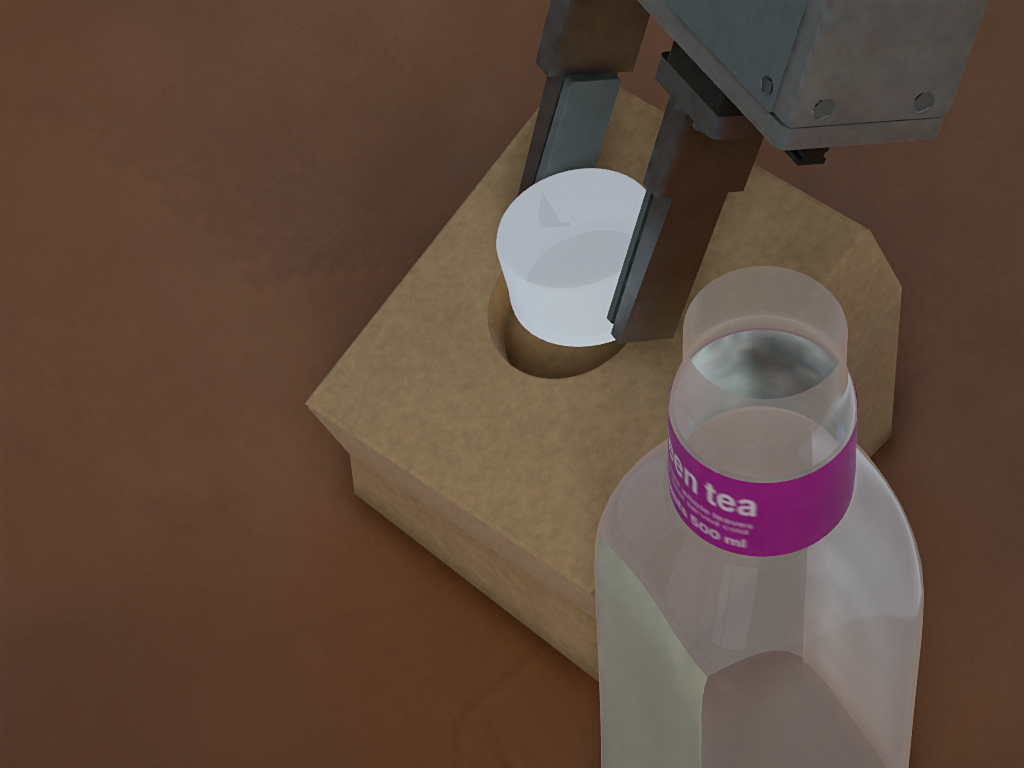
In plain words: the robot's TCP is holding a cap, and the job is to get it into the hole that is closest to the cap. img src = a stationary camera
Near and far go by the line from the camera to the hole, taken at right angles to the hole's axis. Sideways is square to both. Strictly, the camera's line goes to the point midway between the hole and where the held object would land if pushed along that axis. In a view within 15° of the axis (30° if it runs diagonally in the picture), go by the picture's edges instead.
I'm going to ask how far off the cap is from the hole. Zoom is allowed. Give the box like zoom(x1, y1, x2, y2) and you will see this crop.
zoom(450, 120, 870, 540)
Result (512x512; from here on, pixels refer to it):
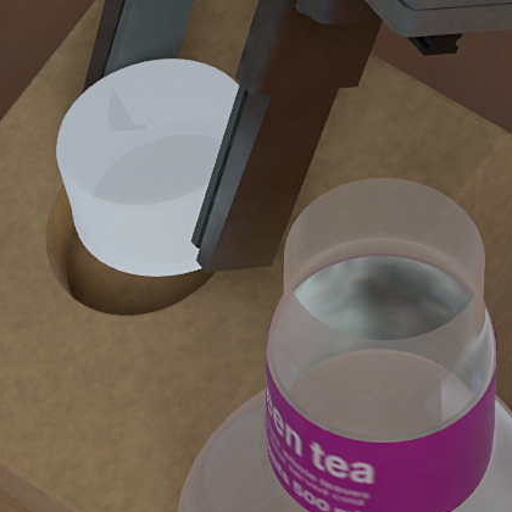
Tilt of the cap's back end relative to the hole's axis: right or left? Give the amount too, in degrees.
12.8° right
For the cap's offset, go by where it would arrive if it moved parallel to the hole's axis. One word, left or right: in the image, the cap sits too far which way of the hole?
right
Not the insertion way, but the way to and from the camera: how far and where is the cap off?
7 mm too close to the camera
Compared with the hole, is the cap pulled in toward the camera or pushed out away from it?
Pulled in
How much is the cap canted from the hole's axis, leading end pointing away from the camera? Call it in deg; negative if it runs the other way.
-8.7
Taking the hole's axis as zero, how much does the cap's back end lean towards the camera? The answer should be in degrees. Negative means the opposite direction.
-8.7
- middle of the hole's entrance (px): (142, 222)
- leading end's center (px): (173, 198)
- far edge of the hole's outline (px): (93, 153)
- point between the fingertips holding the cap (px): (173, 187)
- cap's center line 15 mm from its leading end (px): (158, 147)
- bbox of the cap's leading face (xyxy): [74, 123, 273, 276]
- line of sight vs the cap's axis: 43.8°
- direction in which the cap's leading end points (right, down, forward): [0.21, 0.64, 0.73]
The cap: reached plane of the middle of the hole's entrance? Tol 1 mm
no
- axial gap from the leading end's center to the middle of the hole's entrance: 10 mm
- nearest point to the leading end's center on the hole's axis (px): (125, 199)
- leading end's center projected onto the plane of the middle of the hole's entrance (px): (190, 222)
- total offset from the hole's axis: 10 mm
